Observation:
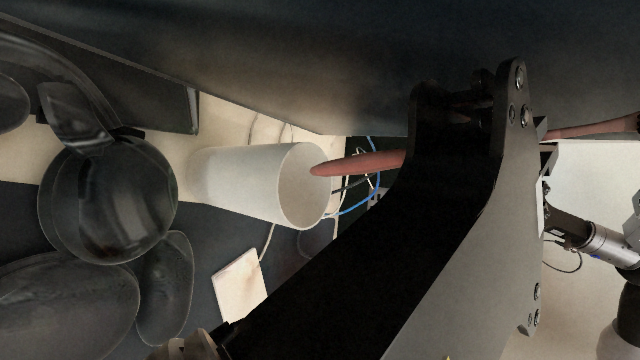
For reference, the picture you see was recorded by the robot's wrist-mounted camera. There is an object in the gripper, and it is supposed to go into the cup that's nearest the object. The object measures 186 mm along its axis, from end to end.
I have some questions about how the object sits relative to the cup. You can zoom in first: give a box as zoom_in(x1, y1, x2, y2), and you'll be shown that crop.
zoom_in(150, 60, 370, 280)
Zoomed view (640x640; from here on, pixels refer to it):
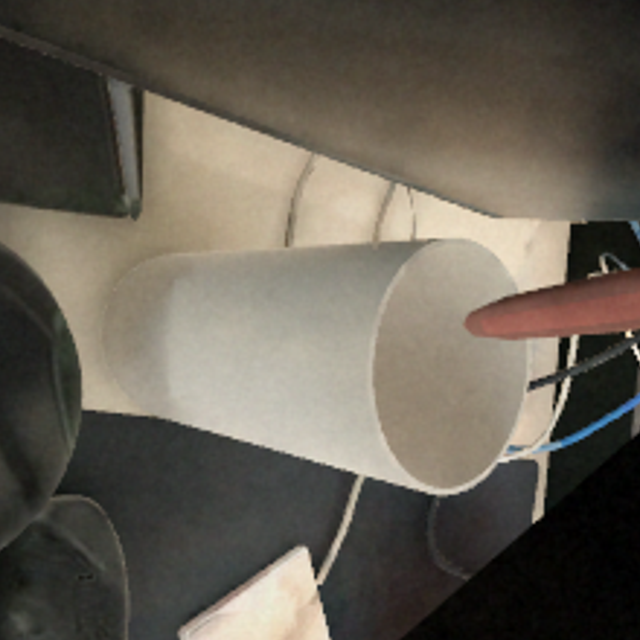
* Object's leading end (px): (465, 324)
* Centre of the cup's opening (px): (459, 367)
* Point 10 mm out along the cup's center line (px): (487, 370)
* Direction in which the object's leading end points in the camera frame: [-0.81, 0.10, 0.58]
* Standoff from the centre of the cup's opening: 13 mm
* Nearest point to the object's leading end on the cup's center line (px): (495, 371)
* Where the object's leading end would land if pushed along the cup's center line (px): (428, 322)

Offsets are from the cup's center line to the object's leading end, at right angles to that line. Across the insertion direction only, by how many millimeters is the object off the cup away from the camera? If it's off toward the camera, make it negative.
-15 mm

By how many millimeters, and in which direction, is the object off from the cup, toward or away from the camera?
15 mm toward the camera

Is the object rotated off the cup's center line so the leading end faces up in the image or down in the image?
Down
